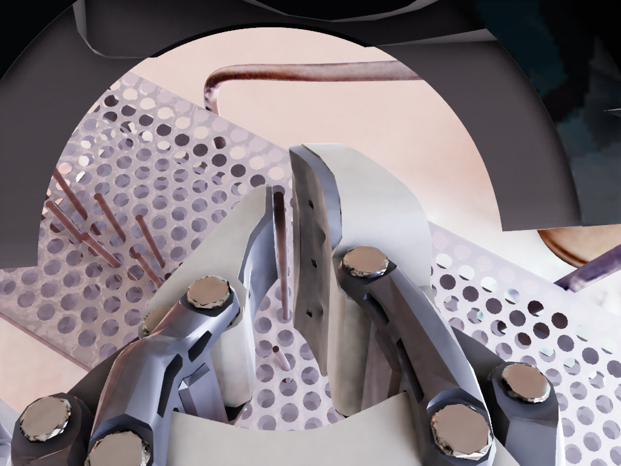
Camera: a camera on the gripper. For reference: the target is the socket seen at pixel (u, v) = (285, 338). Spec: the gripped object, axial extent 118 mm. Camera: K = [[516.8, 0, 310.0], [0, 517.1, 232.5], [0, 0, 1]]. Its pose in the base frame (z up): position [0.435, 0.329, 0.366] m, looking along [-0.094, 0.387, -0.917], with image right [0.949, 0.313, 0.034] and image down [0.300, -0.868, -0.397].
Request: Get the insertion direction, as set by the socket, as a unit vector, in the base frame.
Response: [0.00, 0.00, -1.00]

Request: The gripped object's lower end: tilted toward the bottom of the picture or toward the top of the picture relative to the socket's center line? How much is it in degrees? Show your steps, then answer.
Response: Lower end at x=285, y=316
50 mm back along its center line: x=283, y=282
If it were straight, that would be at x=284, y=283
The difference has a component of 0.9 px toward the top of the picture
At about 2.59 px/mm, that's 0.9 / 2.59 = 0.3 mm
Its rear end leans asin(0.3 / 50) = 0° that way
Answer: 0 degrees

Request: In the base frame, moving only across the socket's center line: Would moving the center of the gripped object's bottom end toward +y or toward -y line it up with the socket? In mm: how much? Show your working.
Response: Move to the right ≈ -0.1 mm, along [0.95, 0.31, 0.00]
Move toward the bottom of the picture ≈ 9.0 mm, along [0.31, -0.95, 0.00]
y: -0.1 × 0.31 + 9.0 × -0.95 = -8.6 mm
Answer: -y, 8.6 mm

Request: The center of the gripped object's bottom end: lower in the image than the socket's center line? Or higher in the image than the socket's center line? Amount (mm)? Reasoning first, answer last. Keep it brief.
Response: Lower end at x=285, y=316, socket at x=285, y=338
Gap along the axis ≈ 4.1 mm
Pushed straight in, it lands at x=286, y=319
Its miss has a component of 19.4 px toward the top of the picture
Scale that way ≈ 2.15 px/mm
Offset = 19.4 / 2.15 = 9.0 mm
Answer: higher, 9.0 mm

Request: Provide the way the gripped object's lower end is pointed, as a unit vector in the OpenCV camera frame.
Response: [-0.03, 0.40, 0.91]

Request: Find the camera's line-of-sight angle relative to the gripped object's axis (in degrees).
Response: 15 degrees

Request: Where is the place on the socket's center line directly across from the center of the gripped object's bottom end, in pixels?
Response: x=285, y=336

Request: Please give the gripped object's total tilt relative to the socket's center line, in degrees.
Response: 1 degree
